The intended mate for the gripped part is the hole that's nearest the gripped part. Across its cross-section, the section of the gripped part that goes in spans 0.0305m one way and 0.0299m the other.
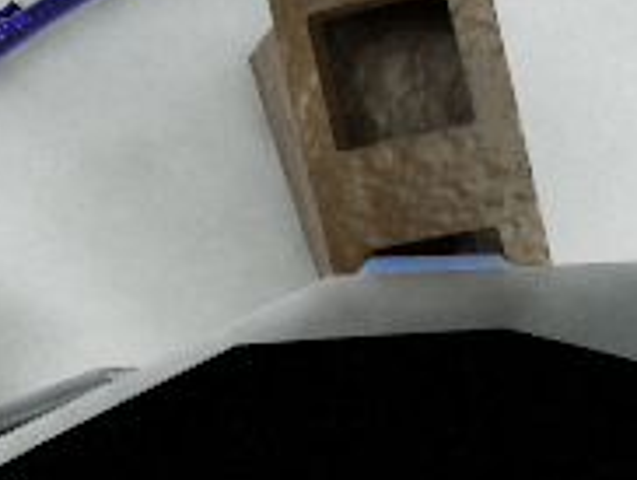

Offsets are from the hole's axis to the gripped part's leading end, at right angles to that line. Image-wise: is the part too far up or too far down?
Too far up
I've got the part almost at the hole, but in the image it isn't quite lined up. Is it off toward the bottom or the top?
top
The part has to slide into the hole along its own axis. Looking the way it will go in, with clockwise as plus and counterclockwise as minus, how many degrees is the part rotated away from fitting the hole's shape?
+10°
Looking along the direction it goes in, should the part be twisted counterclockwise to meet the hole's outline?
Yes.
